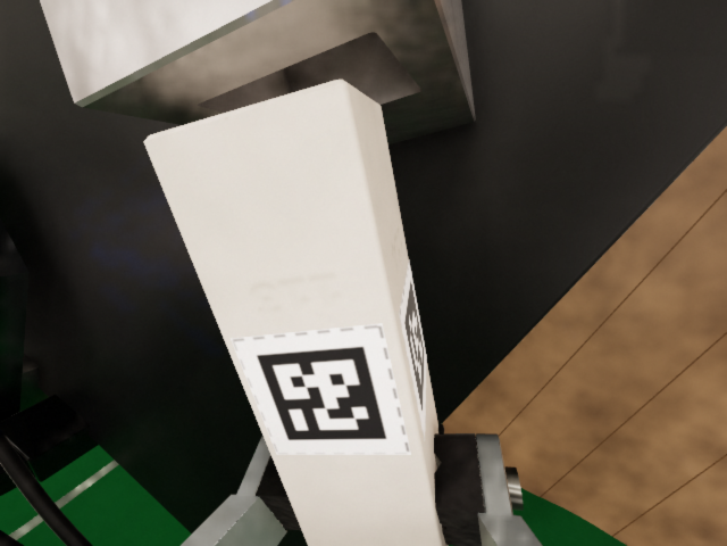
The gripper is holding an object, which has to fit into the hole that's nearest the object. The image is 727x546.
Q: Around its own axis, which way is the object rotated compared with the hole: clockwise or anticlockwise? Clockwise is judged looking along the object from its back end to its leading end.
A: clockwise
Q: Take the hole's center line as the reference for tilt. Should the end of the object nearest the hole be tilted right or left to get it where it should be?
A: right
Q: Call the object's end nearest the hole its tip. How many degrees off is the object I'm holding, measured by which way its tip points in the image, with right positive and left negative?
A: -2°
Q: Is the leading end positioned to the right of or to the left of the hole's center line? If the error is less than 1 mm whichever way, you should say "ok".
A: left
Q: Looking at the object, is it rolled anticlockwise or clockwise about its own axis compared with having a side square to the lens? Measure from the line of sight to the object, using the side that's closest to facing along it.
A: anticlockwise
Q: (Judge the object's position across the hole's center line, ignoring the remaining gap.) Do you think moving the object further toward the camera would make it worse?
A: Yes
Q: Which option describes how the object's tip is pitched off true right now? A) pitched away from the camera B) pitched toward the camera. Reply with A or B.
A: B
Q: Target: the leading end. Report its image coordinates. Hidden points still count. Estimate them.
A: (281, 116)
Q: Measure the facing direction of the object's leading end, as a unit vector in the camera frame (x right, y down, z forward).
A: [-0.21, -0.92, -0.33]
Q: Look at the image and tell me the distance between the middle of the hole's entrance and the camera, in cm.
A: 7.3 cm
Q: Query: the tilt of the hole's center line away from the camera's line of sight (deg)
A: 73
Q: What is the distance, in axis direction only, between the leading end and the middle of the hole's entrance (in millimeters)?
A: 3.9
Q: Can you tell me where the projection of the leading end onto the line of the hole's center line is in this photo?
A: (327, 118)
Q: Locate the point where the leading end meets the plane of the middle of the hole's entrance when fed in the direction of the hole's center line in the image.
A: (275, 92)
